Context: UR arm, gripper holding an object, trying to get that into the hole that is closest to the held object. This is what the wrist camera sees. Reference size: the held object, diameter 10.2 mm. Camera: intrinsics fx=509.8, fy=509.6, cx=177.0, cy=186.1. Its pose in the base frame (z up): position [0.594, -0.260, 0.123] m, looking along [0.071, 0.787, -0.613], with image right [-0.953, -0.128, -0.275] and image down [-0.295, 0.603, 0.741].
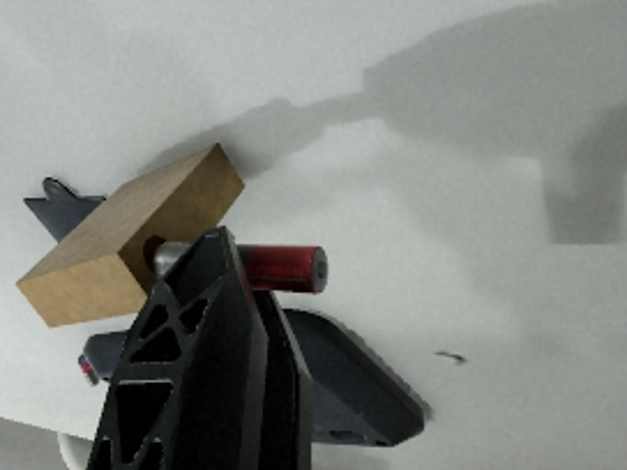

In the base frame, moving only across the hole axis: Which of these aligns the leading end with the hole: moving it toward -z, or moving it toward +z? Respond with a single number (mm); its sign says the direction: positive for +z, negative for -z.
-3.8

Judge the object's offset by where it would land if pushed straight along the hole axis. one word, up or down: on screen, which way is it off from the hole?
down

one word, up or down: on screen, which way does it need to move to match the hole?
up

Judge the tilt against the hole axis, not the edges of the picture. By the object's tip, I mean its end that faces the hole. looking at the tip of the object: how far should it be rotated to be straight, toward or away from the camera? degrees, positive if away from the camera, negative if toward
+4°

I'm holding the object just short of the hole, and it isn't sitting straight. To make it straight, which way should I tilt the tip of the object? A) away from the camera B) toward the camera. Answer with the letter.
A

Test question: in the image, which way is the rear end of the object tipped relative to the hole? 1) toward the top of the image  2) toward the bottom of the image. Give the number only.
2

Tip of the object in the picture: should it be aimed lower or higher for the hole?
lower

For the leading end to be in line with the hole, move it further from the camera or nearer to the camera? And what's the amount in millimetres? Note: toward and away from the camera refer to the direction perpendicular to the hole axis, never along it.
3.0 mm further

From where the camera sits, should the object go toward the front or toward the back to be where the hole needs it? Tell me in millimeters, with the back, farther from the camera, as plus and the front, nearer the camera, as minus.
+3.0 mm

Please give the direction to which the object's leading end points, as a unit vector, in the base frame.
[0.78, 0.62, -0.12]

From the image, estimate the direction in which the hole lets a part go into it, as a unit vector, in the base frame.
[0.64, 0.77, 0.00]

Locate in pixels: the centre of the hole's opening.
[158, 254]

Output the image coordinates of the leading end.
[163, 262]

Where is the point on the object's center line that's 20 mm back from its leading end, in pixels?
[227, 265]

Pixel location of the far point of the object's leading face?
[175, 259]

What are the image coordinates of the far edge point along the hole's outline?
[171, 251]

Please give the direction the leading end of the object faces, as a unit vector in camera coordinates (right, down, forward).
[-0.79, 0.06, 0.61]

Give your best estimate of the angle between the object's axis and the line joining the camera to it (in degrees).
51

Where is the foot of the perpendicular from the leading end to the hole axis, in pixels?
[168, 251]

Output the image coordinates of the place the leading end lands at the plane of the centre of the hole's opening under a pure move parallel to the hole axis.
[152, 265]

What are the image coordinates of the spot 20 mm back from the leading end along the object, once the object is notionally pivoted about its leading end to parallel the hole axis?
[221, 247]

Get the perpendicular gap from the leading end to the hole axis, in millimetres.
3.8
